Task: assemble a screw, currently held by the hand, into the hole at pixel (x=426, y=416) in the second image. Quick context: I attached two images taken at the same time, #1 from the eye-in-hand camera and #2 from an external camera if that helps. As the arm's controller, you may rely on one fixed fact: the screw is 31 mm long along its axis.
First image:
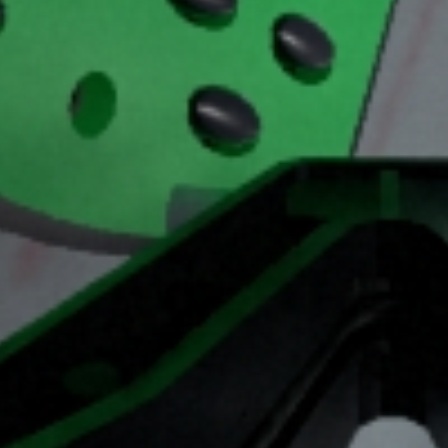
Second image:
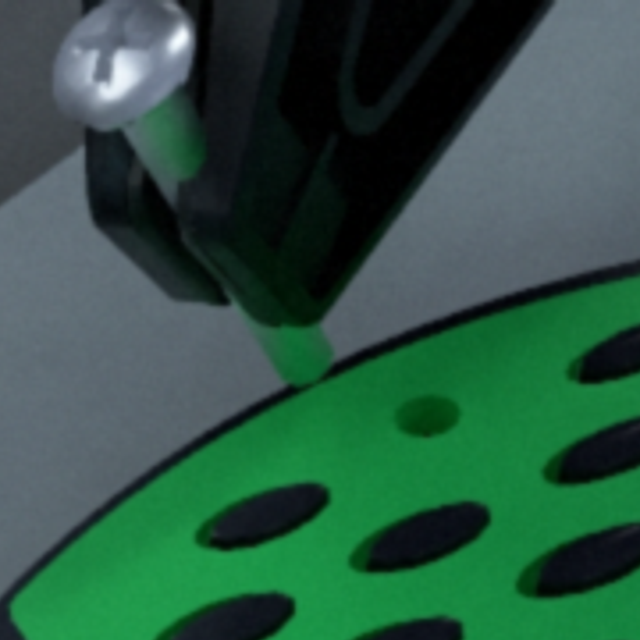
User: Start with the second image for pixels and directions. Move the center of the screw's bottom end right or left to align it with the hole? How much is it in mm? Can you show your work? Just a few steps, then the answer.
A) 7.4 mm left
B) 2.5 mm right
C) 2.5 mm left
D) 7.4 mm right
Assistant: Leading end at (305, 360), hole at (426, 416)
Gap along the axis ≈ 4.2 mm
Pushed straight in, it lands at (310, 412)
Its miss has a component of 115.3 px left
Scale that way ≈ 15.49 px/mm
Offset = 115.3 / 15.49 = 7.4 mm
Answer: D

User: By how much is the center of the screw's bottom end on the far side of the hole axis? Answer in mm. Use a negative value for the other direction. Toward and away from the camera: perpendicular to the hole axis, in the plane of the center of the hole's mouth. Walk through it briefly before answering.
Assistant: The second image: leading end at (305, 360), hole at (426, 416)
The first image: leading end at (174, 213), hole at (93, 104)
Let g be the gap along the axis, d the offset away from the second image's camera, and s the offset to the right in the second image
s ≈ -7.4 mm
In the second image it looks 4.3 mm out along the axis: 0.79 g + 0.61 d + 0.02 s = 4.3
In the first image it looks 6.6 mm out along the axis: 0.73 g - 0.39 d - 0.57 s = 6.6
Solving: g = 4.2 mm, d = 1.8 mm
Answer: 1.8

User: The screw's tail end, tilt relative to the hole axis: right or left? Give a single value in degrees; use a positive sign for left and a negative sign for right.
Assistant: 14

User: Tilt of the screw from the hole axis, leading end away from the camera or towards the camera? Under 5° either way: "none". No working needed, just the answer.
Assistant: away
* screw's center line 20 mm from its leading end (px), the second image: (191, 173)
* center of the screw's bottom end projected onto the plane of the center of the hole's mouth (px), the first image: (126, 200)
